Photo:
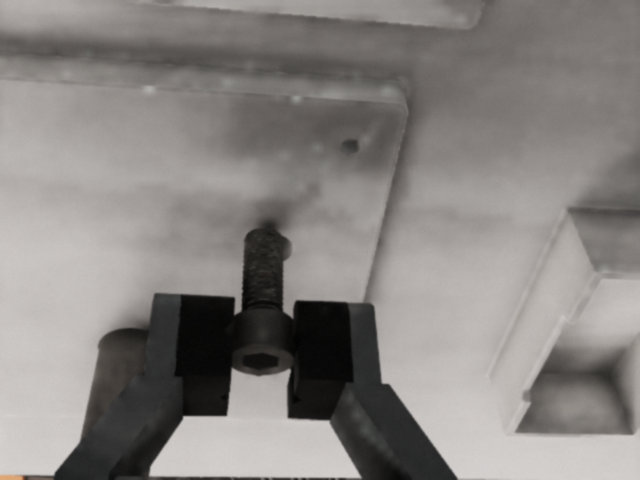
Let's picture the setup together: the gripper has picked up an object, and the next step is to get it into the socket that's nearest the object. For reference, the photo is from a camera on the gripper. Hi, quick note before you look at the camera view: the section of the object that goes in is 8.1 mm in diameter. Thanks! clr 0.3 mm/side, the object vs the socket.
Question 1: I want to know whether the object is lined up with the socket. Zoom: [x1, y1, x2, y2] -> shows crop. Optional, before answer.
[160, 140, 420, 400]
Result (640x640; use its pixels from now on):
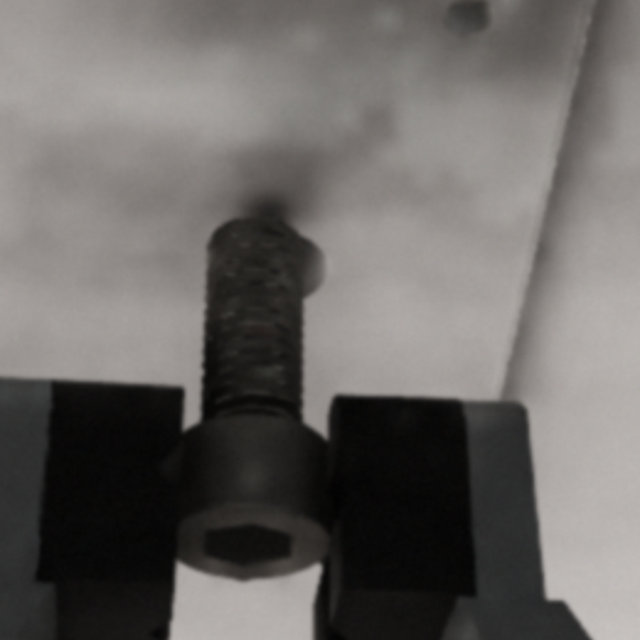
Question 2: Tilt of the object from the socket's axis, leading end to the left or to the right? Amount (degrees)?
Right, 1 degree
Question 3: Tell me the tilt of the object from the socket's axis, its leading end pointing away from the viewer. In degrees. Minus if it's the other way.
-10
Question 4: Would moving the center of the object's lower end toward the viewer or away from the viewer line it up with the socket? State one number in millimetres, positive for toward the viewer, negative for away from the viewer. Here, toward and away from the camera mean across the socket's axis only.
-7.0
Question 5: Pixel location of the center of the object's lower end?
(255,241)
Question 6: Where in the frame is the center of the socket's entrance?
(277,269)
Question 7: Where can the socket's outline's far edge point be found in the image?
(277,304)
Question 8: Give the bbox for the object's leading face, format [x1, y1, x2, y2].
[207, 213, 304, 269]
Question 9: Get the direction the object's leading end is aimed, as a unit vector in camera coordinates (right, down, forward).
[-0.03, -0.81, 0.58]
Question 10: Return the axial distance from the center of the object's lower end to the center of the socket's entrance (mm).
3.7 mm
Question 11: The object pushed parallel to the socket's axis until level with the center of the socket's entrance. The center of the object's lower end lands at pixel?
(256,212)
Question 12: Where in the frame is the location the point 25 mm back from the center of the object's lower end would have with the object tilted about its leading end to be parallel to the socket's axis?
(253,474)
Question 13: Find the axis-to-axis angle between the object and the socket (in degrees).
10 degrees
